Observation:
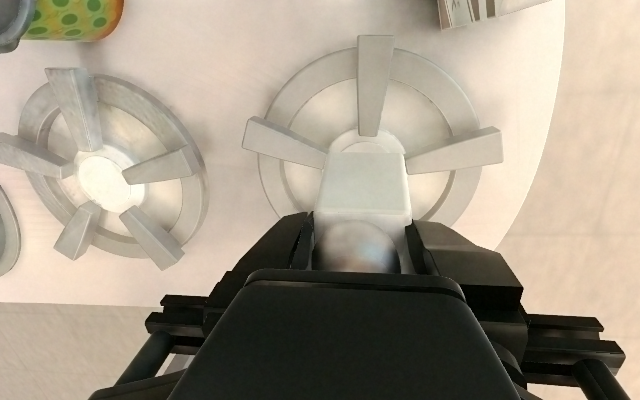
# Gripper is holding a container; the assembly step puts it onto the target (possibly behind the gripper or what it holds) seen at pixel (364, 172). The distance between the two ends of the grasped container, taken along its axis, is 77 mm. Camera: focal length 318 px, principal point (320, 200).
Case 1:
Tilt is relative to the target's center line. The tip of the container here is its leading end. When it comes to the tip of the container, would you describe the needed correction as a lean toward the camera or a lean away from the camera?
Toward

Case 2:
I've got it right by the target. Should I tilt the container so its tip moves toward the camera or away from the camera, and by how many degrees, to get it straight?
Tip toward the camera, 2°

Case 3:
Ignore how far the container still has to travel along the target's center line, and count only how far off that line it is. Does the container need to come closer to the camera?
No.

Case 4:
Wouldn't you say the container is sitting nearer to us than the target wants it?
Yes

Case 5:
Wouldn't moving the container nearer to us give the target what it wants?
No

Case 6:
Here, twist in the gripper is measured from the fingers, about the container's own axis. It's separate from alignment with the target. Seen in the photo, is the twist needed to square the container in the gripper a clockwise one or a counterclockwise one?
It's a counterclockwise twist.

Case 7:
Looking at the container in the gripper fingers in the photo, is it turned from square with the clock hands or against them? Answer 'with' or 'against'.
with
